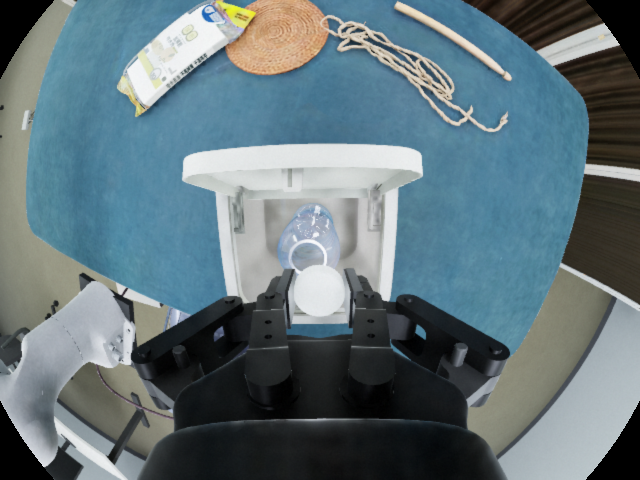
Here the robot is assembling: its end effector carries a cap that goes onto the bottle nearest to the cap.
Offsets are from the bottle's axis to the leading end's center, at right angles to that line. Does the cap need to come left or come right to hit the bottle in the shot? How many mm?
Left, 9.0 mm

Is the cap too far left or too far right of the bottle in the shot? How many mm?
Right, 9.0 mm

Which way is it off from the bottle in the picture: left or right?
Right

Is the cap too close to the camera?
No.

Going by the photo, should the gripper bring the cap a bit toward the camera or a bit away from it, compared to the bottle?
A bit toward the camera, 5.7 mm.
